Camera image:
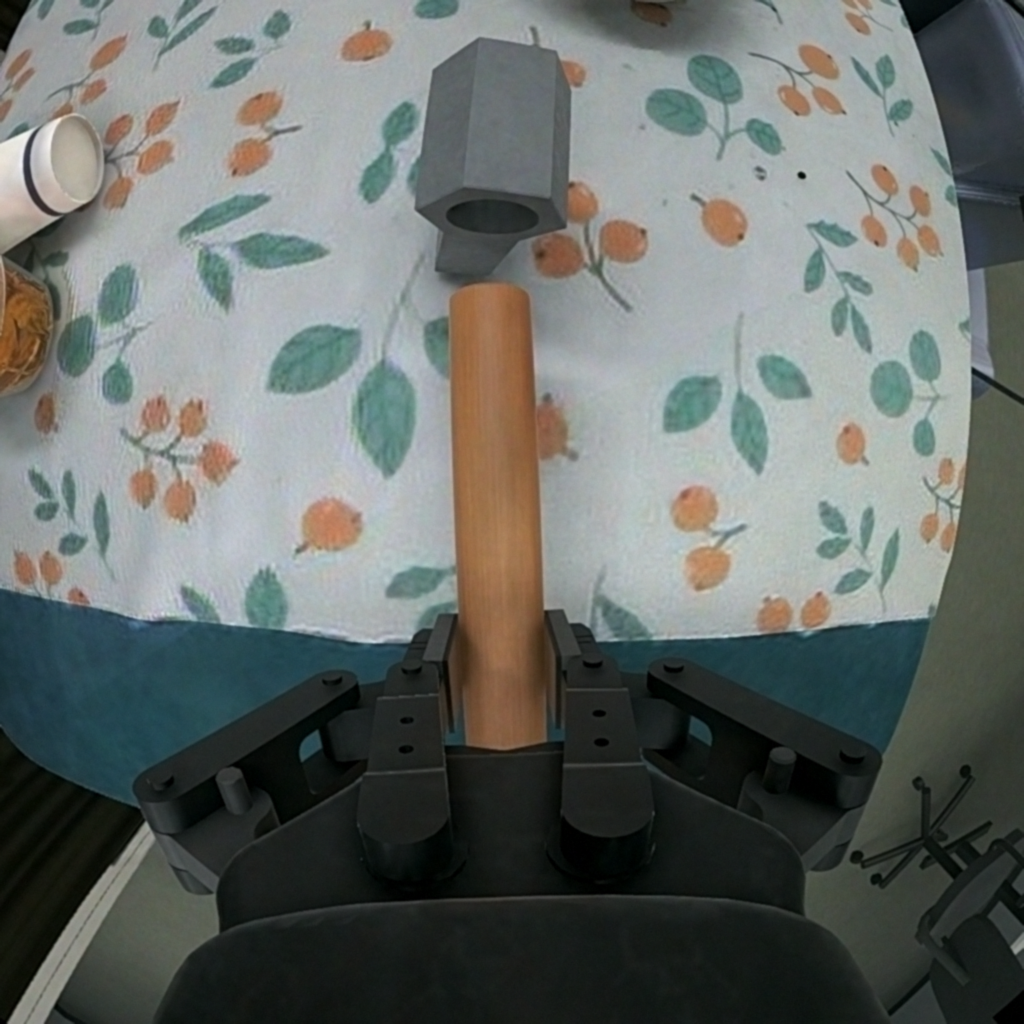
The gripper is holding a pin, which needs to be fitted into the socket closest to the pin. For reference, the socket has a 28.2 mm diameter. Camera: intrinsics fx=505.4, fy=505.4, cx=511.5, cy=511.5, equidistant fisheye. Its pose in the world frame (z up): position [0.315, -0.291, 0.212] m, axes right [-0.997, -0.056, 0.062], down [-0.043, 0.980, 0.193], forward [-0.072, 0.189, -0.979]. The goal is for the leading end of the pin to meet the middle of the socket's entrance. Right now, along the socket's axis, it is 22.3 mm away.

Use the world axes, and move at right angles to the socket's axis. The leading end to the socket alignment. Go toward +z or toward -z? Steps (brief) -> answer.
Move to the right ≈ -0.7 mm, along [-1.00, 0.00, 0.00]
Move away from the viewer ≈ -11.7 mm, along [0.00, 0.00, -1.00]
z: -0.7 × 0.0 + -11.7 × -1.0 = 11.7 mm
Answer: +z
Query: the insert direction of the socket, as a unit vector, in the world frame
[0.00, -1.00, 0.00]
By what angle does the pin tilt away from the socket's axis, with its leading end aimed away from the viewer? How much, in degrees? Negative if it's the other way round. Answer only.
8
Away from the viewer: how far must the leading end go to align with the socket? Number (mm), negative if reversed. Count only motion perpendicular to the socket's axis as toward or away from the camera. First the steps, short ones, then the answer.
Leading end at (489, 297), socket at (492, 218)
Gap along the axis ≈ 22.3 mm
Pushed straight in, it lands at (494, 231)
Its miss has a component of 13.3 px away from the viewer
Scale that way ≈ 1.14 px/mm
Offset = 13.3 / 1.14 = 11.7 mm
Answer: -11.7
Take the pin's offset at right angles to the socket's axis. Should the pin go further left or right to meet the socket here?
left
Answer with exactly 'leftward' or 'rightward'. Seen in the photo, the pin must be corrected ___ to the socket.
leftward
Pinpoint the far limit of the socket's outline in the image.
(491, 233)
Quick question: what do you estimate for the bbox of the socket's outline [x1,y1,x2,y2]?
[445, 199, 539, 234]
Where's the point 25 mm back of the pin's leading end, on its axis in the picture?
(491, 374)
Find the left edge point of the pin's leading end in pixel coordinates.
(447, 298)
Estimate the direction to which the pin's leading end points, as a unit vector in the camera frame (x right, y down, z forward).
[-0.04, -1.00, -0.05]
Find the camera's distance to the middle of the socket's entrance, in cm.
15.7 cm
